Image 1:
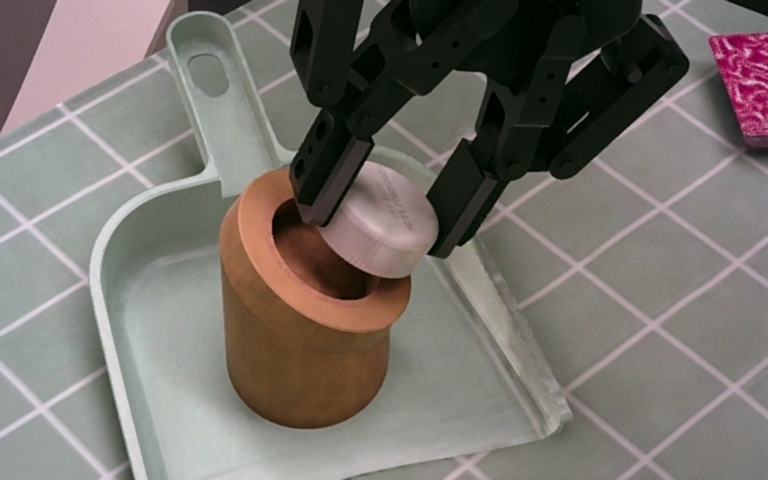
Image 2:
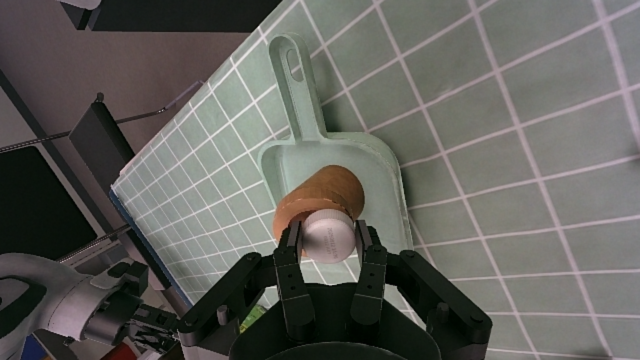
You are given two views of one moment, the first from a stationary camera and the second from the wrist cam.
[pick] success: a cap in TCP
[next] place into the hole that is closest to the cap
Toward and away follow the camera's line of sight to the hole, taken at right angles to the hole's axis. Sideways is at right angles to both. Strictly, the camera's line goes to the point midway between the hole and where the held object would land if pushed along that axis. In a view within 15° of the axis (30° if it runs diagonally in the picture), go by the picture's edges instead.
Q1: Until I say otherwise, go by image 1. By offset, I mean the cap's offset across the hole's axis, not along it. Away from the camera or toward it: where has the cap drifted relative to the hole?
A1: Away from it
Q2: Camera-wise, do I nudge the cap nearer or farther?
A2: nearer
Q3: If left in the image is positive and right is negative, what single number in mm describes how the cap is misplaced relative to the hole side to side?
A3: -6.5 mm
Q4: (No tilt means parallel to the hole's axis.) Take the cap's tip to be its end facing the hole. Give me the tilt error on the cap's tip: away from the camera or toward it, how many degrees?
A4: Toward the camera, 6°
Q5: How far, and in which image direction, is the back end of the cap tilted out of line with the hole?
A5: 5° to the left
